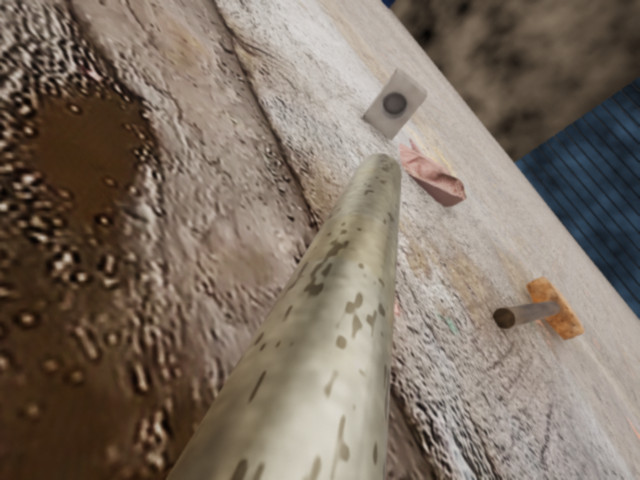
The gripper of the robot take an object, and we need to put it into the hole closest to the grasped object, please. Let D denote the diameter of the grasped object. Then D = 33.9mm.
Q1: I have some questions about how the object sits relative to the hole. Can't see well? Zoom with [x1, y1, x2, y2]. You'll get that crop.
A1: [250, 20, 530, 300]
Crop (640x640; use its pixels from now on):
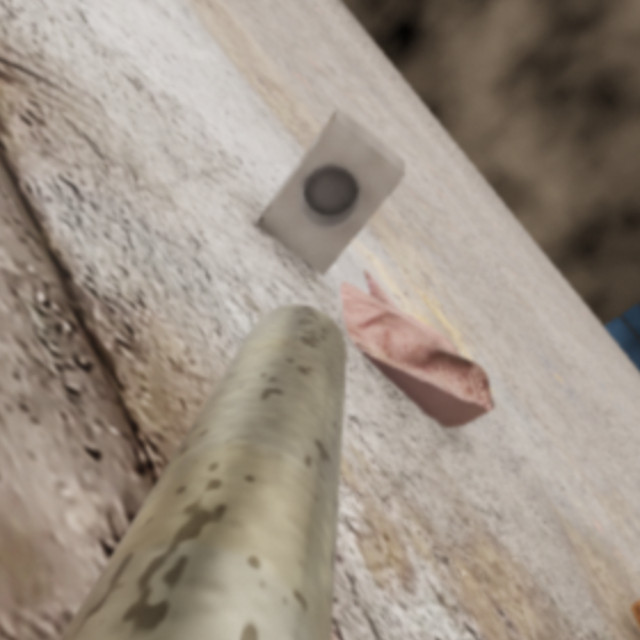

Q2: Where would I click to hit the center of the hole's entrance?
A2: [329, 196]

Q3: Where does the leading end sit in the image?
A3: [294, 356]

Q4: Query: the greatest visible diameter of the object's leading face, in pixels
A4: 104

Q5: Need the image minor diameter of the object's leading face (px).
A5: 101

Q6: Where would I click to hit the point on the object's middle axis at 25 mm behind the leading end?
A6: [288, 375]

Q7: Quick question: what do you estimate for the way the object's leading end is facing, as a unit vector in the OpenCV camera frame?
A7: [0.23, -0.40, 0.89]

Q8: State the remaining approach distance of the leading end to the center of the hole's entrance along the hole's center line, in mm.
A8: Hard to tell when looking along the axis: roughly 212 to 264 mm. A look from the side would help.

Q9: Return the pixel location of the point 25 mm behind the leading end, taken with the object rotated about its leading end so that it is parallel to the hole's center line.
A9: [287, 387]

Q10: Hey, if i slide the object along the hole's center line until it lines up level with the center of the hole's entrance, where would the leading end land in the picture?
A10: [329, 195]

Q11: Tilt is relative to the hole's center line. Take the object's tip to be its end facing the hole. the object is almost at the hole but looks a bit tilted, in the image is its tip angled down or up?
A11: its tip is angled down.

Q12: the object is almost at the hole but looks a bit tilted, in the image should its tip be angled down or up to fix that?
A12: its tip should be angled up.

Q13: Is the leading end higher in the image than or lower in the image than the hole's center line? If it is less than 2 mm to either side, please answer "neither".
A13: neither
